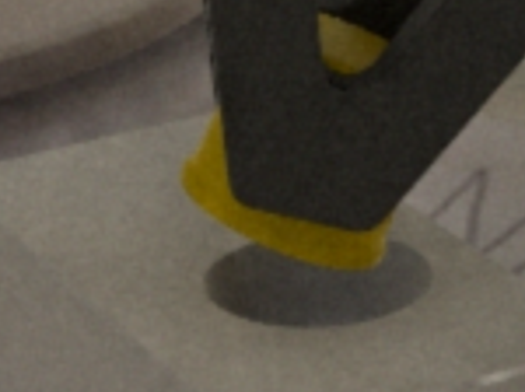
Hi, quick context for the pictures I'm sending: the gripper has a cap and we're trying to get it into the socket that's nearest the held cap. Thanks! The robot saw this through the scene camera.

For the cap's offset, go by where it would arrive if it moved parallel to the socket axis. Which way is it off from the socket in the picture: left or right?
Left
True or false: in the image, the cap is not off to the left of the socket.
False
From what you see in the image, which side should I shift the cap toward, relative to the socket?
The right
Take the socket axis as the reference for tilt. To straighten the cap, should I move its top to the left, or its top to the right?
Top to the left
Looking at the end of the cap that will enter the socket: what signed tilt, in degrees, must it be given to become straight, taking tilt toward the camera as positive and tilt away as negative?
-4.7°
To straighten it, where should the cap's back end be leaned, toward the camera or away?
It should be leaned toward the camera.
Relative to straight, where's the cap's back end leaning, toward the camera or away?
It's leaning away from the camera.
